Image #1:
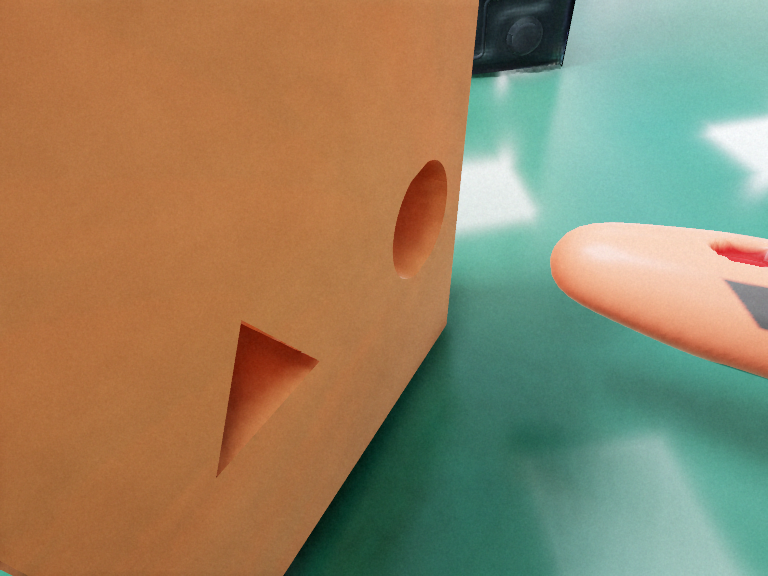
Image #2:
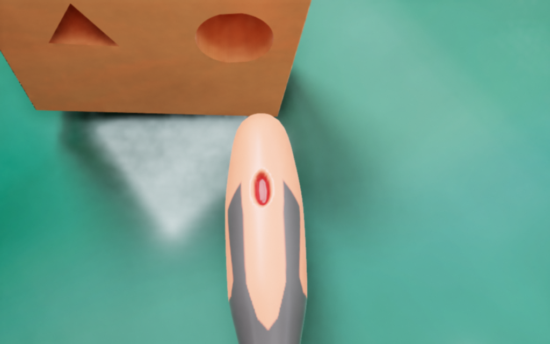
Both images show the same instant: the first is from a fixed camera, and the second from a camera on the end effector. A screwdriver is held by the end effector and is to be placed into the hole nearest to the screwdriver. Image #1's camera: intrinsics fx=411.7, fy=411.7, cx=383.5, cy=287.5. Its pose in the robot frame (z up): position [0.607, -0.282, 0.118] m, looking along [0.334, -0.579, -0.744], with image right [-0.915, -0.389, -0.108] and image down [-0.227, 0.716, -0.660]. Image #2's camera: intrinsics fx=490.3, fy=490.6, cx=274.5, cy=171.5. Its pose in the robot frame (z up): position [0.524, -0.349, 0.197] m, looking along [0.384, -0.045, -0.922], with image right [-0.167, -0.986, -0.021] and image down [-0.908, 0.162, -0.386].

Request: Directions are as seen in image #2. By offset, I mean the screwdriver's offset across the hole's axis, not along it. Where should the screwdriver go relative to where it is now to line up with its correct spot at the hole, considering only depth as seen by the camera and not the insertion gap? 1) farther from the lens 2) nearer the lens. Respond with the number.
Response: 2
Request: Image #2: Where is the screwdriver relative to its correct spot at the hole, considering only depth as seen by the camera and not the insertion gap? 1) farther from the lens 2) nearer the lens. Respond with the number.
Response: 1
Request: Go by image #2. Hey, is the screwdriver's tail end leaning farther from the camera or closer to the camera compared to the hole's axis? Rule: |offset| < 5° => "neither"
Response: neither
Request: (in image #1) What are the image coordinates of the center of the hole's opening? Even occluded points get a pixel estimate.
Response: [422, 221]
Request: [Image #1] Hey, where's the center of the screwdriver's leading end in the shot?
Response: [551, 253]
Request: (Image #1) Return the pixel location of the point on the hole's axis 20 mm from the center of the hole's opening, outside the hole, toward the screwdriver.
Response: [508, 245]
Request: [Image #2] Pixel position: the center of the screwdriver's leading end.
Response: [260, 116]
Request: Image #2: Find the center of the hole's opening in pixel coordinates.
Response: [234, 39]
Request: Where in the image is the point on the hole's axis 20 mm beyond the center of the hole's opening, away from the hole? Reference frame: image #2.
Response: [235, 88]
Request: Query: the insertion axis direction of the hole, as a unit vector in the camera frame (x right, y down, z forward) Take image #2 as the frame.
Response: [-0.05, -0.92, 0.39]
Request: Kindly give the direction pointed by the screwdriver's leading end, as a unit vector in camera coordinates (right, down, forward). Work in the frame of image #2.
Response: [-0.05, -0.92, 0.39]
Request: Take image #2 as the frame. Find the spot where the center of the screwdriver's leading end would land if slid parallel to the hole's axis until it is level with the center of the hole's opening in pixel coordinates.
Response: [257, 49]
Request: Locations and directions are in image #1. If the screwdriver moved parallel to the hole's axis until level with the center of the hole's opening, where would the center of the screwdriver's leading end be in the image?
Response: [437, 222]
